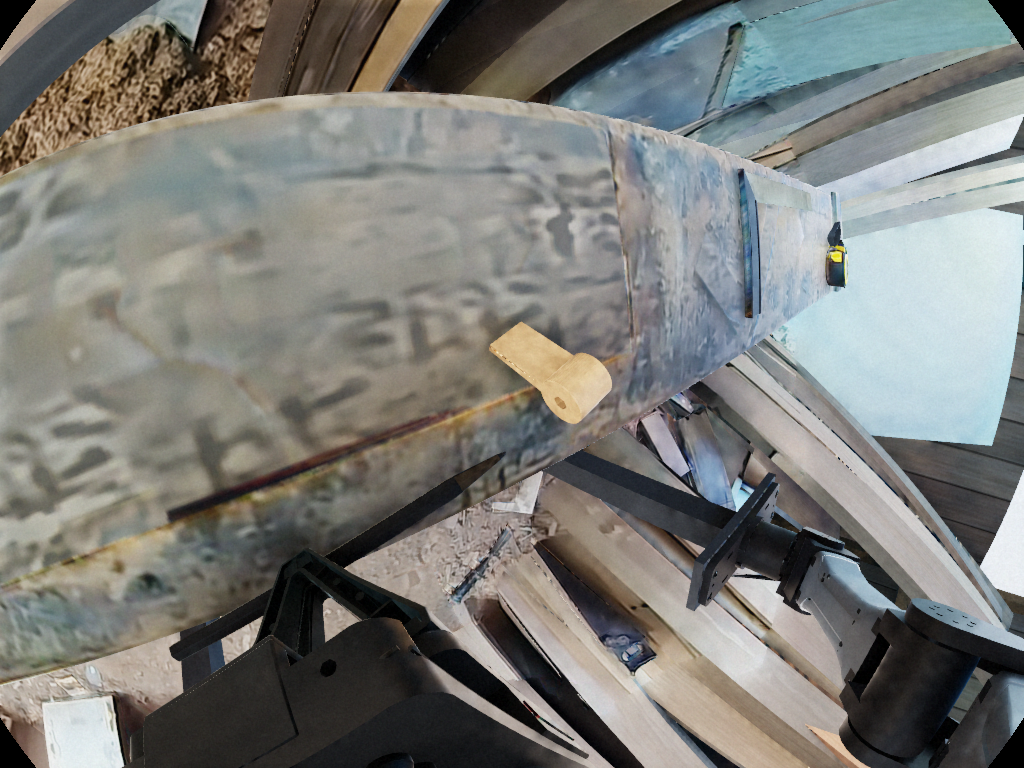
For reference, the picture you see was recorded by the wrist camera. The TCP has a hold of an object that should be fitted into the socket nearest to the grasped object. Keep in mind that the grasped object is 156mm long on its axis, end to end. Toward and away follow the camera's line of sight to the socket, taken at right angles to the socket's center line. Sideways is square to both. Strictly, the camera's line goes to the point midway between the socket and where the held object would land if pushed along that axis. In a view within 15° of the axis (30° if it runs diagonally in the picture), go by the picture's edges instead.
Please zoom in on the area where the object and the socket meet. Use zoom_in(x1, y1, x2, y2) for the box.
zoom_in(440, 360, 610, 530)
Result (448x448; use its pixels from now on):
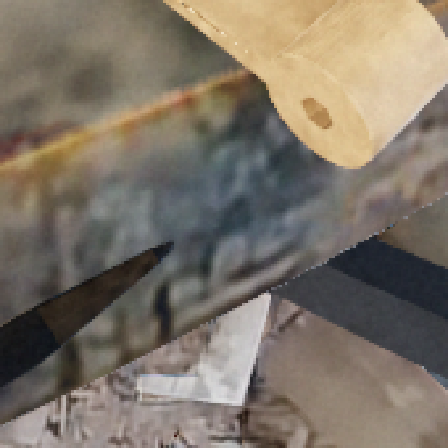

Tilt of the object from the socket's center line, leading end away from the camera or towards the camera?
Towards

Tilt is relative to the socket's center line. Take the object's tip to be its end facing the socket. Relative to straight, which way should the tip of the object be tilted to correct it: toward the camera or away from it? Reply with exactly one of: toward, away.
away

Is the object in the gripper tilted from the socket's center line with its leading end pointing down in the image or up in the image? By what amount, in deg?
8 degrees down

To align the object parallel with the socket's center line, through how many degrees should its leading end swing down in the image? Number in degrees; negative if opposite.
-8

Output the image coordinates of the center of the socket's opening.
[317, 113]

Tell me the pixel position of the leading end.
[173, 243]

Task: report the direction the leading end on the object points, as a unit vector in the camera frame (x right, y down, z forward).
[0.81, -0.51, 0.29]

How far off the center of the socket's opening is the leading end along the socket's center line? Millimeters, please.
29.1 mm

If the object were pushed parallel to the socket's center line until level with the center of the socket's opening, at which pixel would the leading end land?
[316, 111]

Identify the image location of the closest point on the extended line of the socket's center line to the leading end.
[174, 245]

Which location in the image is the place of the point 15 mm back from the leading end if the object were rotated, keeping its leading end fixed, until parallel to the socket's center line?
[90, 317]
